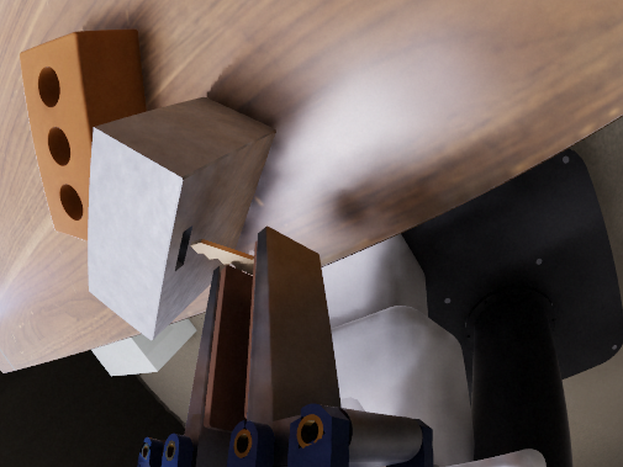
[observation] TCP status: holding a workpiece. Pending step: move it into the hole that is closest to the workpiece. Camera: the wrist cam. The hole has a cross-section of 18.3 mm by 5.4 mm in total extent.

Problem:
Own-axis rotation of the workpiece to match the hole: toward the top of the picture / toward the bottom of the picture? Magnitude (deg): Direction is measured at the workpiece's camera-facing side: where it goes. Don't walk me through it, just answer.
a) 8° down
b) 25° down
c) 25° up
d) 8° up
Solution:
d
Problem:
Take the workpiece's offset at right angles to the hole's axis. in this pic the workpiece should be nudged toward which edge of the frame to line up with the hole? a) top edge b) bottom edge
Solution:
b
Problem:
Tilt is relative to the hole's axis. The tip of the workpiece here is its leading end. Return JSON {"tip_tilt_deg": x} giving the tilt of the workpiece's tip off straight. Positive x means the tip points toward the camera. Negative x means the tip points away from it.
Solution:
{"tip_tilt_deg": 18}
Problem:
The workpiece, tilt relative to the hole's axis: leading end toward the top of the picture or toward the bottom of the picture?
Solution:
Down
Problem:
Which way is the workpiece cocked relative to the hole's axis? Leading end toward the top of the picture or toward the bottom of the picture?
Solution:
Down
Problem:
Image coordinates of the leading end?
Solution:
(191, 243)
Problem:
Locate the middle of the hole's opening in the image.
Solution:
(183, 249)
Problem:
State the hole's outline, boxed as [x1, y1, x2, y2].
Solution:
[174, 224, 193, 272]
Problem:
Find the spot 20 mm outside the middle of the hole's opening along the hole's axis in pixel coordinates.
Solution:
(233, 280)
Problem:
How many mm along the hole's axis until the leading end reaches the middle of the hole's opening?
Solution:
1.3 mm
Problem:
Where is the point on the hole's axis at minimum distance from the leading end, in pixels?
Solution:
(186, 251)
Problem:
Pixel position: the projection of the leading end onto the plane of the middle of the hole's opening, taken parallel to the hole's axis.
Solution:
(187, 241)
